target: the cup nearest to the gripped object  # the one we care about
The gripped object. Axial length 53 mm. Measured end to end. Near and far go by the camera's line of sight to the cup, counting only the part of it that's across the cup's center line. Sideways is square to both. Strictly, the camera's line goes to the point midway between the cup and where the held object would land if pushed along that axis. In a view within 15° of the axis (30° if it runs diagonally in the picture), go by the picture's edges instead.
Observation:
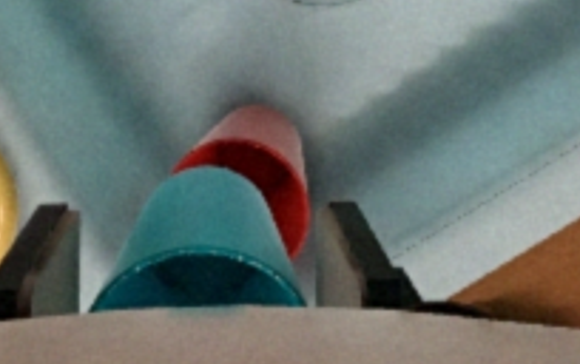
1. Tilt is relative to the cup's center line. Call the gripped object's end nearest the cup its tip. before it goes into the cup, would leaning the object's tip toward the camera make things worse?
no

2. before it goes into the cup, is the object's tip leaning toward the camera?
no

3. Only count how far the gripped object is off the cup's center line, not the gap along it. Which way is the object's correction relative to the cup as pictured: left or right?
Right

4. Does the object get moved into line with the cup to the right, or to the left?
right

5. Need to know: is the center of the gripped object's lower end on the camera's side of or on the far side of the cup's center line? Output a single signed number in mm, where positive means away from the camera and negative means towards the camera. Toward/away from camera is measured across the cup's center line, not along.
-9.7

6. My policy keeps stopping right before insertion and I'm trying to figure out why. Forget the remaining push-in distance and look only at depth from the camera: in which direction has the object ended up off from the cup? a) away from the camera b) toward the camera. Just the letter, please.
b

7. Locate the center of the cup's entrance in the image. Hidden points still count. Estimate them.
[235, 211]

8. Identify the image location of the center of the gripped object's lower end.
[206, 231]

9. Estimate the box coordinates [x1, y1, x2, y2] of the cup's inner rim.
[167, 142, 304, 279]

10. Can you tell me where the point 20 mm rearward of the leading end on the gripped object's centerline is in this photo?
[203, 273]

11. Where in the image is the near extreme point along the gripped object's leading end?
[229, 168]

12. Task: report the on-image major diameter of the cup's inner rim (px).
141

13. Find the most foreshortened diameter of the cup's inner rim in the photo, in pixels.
133

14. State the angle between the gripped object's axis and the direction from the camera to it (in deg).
24

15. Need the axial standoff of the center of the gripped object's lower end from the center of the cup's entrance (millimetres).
37.9

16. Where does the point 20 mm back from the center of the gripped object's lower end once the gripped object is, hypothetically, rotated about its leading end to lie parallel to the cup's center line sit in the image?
[188, 273]

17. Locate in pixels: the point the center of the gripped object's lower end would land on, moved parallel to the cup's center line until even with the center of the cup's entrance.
[230, 173]

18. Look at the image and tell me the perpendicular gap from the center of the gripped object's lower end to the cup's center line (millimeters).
11.0

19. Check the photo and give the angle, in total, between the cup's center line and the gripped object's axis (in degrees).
9
